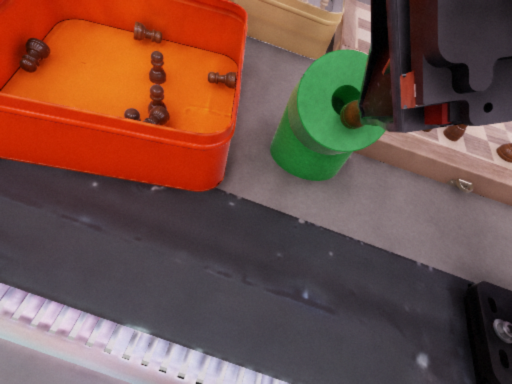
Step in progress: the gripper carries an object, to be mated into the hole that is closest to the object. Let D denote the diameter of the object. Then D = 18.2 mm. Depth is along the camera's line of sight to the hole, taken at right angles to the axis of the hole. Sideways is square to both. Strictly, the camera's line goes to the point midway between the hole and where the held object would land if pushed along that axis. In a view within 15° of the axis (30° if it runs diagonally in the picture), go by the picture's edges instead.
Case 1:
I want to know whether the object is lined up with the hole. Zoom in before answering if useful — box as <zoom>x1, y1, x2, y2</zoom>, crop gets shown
<zoom>290, 50, 400, 160</zoom>
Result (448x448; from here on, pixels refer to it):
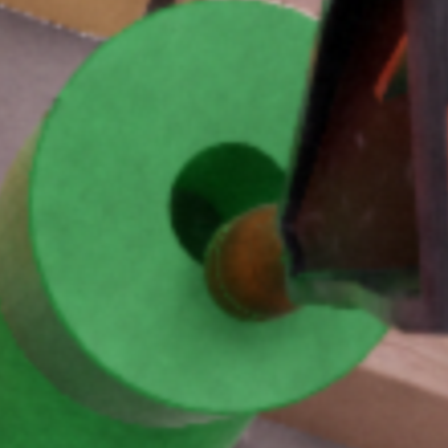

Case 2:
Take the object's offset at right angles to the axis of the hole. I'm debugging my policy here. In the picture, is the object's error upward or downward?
Downward

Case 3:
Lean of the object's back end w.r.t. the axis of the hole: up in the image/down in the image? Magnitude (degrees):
0°

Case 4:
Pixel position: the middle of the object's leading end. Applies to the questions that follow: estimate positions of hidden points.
[255, 269]

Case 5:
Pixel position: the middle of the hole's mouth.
[231, 207]

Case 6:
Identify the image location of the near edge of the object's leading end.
[208, 295]

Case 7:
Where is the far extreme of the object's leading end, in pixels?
[302, 243]

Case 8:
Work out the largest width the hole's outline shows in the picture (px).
131

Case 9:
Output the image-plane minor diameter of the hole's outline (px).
124

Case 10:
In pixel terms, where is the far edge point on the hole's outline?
[287, 177]

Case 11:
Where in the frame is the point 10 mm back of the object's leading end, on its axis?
[279, 257]

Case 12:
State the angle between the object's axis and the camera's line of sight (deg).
24

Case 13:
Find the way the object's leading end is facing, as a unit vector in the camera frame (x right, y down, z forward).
[-0.07, -0.06, 1.00]

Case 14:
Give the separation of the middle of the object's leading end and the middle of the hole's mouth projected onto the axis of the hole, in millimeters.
1.8

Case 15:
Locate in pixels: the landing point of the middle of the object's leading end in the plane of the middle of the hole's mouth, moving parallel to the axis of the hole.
[251, 271]
